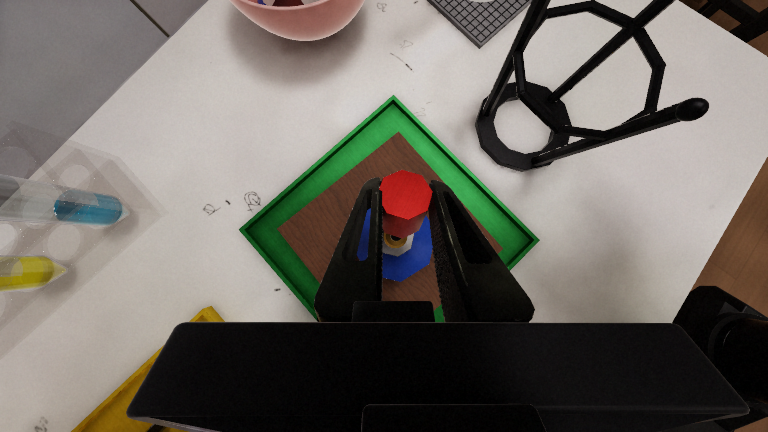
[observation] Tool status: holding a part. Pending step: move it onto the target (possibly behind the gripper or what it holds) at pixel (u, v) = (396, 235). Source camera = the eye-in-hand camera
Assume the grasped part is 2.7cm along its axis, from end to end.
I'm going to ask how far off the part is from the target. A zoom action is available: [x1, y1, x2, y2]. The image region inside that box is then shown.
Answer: [340, 170, 440, 270]
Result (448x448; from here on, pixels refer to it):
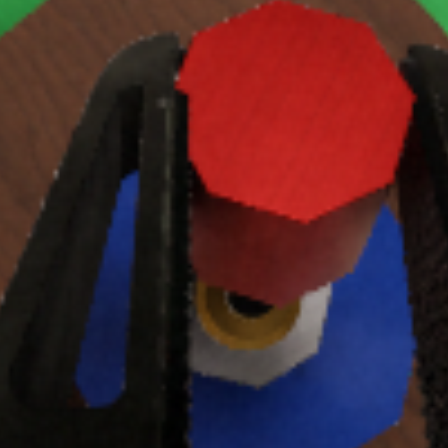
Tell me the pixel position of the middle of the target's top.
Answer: (252, 292)
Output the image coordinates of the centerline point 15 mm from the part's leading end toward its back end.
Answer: (280, 155)
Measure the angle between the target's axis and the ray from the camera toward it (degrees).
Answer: 4.1
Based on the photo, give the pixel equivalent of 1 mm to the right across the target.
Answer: 7.2
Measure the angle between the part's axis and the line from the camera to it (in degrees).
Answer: 23.3
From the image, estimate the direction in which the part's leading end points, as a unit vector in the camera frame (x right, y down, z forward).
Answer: [-0.02, 0.39, 0.92]
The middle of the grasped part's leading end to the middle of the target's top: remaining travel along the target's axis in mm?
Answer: Can't tell exactly from nearly end-on: about 14 to 30 mm. A side view would help.
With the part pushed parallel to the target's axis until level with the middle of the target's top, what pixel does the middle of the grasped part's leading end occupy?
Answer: (260, 224)
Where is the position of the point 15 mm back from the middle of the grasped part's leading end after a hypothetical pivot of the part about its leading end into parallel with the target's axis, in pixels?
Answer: (278, 190)
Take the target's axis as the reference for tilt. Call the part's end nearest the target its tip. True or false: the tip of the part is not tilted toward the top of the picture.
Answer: True
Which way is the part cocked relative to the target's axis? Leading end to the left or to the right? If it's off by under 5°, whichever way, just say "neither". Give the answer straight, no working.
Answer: neither
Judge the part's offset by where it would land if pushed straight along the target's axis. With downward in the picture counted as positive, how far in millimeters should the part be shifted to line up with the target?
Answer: +9.6 mm
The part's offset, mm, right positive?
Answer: 1.2 mm
